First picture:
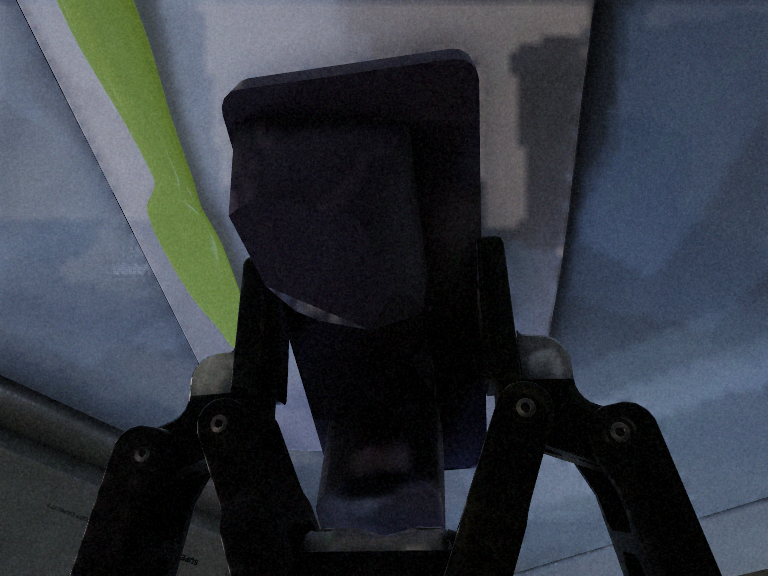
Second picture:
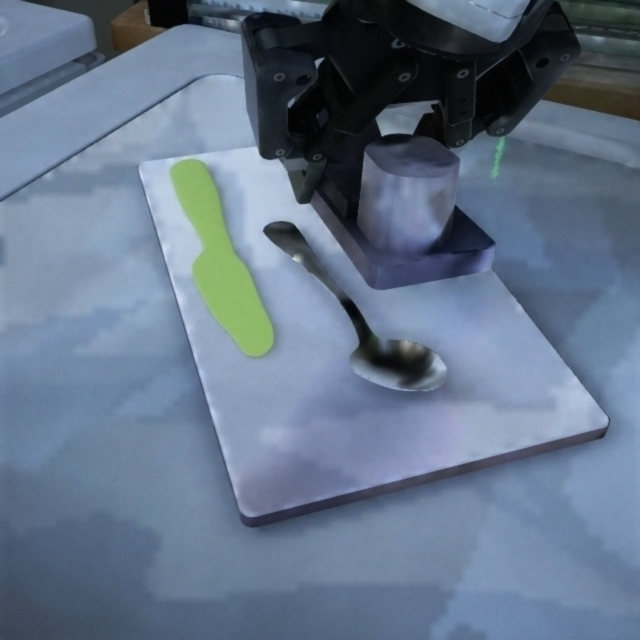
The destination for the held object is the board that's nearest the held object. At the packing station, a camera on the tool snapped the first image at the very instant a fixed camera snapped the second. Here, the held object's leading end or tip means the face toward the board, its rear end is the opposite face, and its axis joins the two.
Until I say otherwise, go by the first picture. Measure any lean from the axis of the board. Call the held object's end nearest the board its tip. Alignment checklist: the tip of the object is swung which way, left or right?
left

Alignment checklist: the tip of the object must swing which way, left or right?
right

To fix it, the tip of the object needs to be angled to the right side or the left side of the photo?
It needs to be angled to the right side.

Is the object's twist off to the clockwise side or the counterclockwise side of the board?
counterclockwise

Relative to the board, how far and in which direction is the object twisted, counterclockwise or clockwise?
It's twisted 2° counterclockwise.

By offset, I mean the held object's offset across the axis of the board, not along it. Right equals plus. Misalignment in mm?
19.0 mm

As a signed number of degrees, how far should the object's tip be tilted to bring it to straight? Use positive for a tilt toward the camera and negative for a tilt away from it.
+5°

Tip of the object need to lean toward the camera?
Yes

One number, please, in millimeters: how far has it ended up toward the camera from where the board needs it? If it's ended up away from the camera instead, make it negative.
+4.9 mm

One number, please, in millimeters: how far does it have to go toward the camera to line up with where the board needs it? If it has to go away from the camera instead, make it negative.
-4.9 mm
